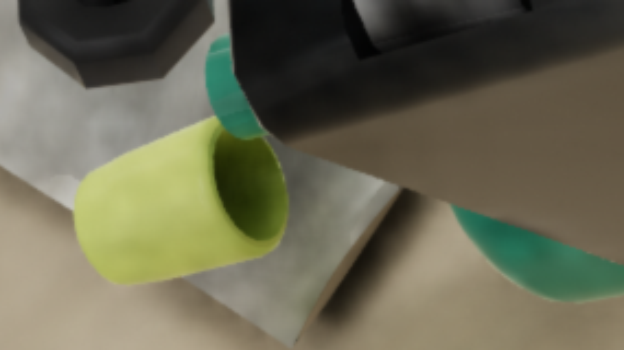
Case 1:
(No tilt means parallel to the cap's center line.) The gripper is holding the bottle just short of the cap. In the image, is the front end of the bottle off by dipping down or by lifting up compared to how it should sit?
up

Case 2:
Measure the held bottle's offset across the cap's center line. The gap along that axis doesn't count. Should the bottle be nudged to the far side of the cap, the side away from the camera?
Yes

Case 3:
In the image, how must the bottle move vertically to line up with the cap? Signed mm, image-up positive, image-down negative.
-8 mm

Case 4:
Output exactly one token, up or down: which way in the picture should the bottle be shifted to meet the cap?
down

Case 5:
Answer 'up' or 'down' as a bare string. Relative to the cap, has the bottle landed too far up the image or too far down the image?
up
